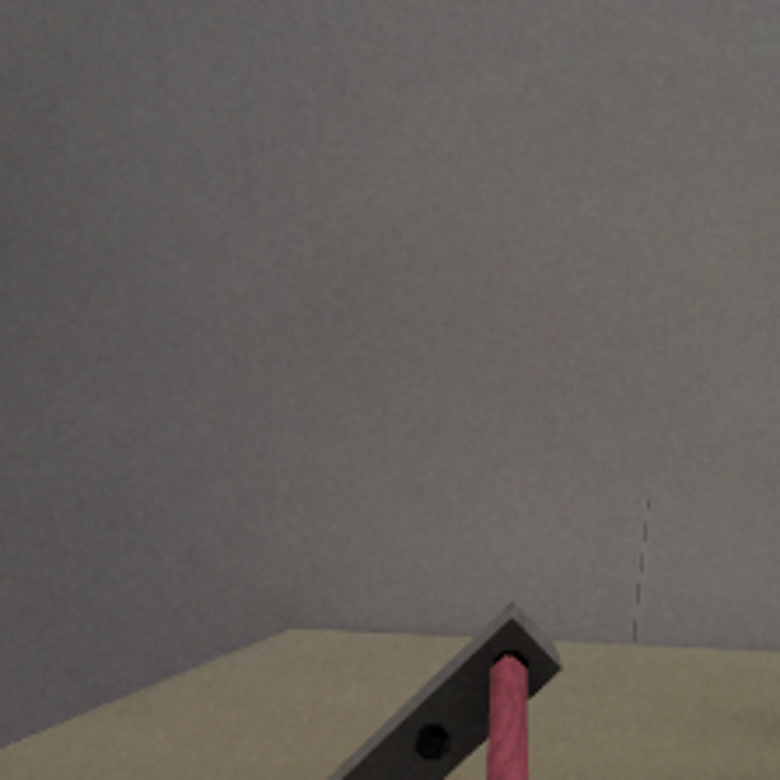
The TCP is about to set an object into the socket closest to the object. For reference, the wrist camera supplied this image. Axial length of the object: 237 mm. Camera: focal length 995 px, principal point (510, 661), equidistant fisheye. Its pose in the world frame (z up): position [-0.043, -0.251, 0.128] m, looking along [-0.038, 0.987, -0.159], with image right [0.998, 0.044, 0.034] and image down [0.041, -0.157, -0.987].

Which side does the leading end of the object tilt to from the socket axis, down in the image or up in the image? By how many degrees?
Up, 20°
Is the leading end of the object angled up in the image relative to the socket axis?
Yes
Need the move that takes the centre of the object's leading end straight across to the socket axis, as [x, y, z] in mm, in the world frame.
[0.5, 0.0, -2.2]
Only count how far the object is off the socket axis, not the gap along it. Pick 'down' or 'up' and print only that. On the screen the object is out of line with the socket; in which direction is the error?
up
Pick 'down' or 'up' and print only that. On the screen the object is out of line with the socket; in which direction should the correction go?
down
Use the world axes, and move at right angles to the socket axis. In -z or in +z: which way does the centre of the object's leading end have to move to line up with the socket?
-z
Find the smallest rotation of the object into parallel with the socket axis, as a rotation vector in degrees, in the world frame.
[-19, -1, -1]
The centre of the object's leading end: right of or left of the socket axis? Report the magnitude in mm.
0 mm
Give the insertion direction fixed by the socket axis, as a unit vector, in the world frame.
[-0.04, 1.00, 0.00]
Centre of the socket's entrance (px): (510, 668)
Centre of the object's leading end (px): (508, 661)
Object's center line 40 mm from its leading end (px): (507, 745)
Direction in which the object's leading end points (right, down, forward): [0.00, -0.48, 0.88]
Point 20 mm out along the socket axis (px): (510, 682)
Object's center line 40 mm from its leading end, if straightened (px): (507, 689)
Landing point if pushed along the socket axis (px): (508, 660)
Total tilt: 20°
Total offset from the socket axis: 2 mm
